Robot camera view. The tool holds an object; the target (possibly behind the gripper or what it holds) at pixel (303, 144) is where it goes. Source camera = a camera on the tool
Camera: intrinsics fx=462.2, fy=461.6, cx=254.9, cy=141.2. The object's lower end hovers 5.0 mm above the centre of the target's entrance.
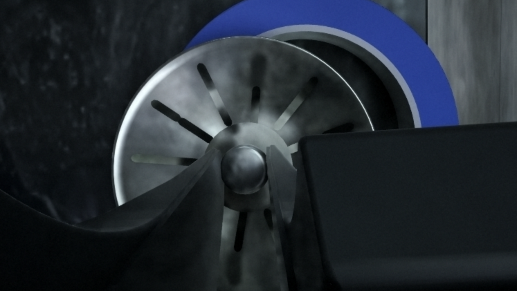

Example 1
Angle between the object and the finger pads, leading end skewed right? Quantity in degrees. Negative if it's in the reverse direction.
0
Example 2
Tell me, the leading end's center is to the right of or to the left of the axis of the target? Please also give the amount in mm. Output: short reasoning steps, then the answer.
Leading end at (247, 166), target at (303, 144)
Gap along the axis ≈ 5.0 mm
Pushed straight in, it lands at (248, 163)
Its miss has a component of 54.5 px left
Scale that way ≈ 2.86 px/mm
Offset = 54.5 / 2.86 = 19.1 mm
Answer: 19.1 mm left
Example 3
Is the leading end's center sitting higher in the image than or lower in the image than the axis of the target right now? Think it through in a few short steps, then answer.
Leading end at (247, 166), target at (303, 144)
Gap along the axis ≈ 5.0 mm
Pushed straight in, it lands at (248, 163)
Its miss has a component of 19.9 px toward the bottom of the picture
Scale that way ≈ 2.83 px/mm
Offset = 19.9 / 2.83 = 7.0 mm
Answer: lower
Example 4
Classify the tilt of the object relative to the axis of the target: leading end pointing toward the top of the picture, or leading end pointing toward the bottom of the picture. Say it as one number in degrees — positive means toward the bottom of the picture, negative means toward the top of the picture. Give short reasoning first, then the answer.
Leading end at (247, 166)
10 mm back along its center line: (245, 169)
If it were straight, that would be at (244, 171)
The difference has a component of 2.1 px toward the top of the picture
At about 3.08 px/mm, that's 2.1 / 3.08 = 0.7 mm
Its back end leans asin(0.7 / 10) = 4° that way, so its leading end points toward the bottom of the picture
Answer: 4
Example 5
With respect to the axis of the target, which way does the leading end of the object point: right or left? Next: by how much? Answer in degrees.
2 degrees left
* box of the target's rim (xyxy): [193, 32, 416, 251]
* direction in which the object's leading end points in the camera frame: [0.03, -0.05, 1.00]
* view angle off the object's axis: 7 degrees
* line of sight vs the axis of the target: 7 degrees
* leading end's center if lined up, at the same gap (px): (303, 146)
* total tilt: 4 degrees
